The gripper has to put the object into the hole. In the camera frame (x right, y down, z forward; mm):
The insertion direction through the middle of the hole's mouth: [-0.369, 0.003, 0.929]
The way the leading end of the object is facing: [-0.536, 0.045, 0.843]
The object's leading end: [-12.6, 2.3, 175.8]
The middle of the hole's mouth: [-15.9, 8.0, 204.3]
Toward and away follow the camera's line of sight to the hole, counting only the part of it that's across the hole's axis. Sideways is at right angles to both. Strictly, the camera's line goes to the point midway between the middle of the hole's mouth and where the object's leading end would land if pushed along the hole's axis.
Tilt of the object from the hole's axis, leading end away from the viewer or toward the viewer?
toward
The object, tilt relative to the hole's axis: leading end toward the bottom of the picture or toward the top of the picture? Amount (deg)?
3 degrees down
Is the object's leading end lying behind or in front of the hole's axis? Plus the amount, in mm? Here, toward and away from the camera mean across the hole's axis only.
8 mm in front
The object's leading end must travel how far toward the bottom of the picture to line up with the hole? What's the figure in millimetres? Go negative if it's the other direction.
5
